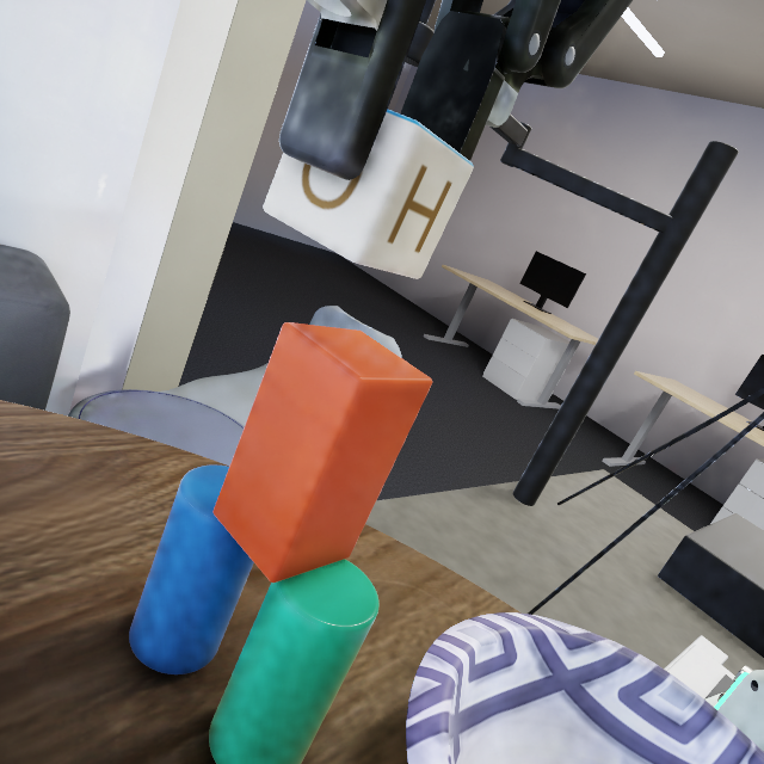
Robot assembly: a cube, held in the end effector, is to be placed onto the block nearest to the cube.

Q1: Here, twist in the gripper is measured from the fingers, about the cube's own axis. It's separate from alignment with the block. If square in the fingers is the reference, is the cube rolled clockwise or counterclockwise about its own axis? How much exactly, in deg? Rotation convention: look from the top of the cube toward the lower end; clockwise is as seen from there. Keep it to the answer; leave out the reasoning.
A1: counterclockwise, 8 degrees
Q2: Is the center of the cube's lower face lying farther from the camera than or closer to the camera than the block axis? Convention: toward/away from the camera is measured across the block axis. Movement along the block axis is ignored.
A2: farther
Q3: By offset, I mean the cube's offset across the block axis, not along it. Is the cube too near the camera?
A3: No
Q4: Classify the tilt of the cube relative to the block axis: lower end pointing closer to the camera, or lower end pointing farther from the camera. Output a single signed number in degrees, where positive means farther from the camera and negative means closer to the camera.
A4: -1
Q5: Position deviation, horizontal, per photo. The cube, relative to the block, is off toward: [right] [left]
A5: Left
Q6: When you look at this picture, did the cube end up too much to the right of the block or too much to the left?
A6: left
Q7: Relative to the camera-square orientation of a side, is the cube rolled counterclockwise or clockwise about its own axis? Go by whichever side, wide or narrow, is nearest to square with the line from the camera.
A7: clockwise
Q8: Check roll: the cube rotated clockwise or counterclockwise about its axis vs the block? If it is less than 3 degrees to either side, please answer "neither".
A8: counterclockwise
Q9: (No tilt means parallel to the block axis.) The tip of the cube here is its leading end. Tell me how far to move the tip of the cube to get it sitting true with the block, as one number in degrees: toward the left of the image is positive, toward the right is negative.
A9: -2°
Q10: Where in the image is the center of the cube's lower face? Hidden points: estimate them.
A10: (343, 247)
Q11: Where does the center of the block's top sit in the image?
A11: (360, 350)
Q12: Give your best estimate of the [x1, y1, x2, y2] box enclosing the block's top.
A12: [281, 319, 436, 380]
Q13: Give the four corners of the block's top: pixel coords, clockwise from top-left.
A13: (281, 319), (360, 329), (436, 380), (360, 378)
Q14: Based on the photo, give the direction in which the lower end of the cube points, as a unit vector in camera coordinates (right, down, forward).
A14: [-0.42, 0.86, 0.28]
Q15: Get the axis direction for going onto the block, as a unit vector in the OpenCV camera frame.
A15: [-0.39, 0.87, 0.30]
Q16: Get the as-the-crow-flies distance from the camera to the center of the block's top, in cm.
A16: 14.8 cm
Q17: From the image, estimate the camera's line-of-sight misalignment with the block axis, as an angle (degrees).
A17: 74 degrees
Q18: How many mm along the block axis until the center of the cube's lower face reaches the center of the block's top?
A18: 22 mm
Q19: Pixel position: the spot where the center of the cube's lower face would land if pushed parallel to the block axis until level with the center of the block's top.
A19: (312, 327)
